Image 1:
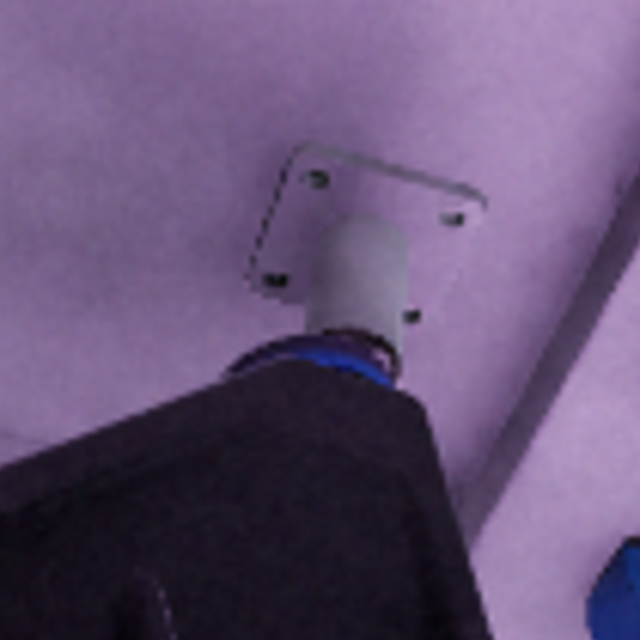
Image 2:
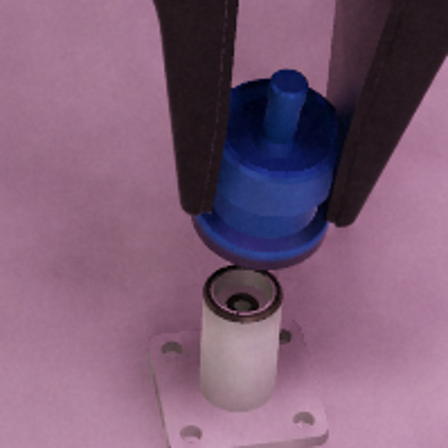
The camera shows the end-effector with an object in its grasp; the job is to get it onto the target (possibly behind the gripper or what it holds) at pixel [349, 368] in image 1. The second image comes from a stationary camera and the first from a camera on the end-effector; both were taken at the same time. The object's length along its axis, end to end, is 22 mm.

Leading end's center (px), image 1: (304, 396)
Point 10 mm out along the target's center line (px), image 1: (339, 456)
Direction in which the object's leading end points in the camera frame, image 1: [-0.08, -0.52, 0.85]
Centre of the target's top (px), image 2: (243, 290)
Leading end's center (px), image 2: (259, 217)
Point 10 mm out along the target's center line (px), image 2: (247, 222)
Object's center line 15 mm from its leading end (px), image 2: (279, 127)
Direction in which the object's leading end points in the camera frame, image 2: [-0.21, 0.56, 0.80]
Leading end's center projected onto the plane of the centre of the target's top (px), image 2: (256, 261)
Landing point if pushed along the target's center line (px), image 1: (311, 338)
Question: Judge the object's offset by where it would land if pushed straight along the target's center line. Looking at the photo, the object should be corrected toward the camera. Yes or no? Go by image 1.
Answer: No
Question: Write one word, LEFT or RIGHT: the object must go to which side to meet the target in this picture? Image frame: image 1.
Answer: RIGHT
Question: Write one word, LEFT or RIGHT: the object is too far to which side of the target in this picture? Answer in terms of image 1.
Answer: LEFT
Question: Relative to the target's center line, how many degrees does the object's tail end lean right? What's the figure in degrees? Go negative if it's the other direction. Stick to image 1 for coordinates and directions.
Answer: 10
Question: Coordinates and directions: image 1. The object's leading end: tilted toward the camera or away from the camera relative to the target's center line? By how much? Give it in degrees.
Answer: 1° away
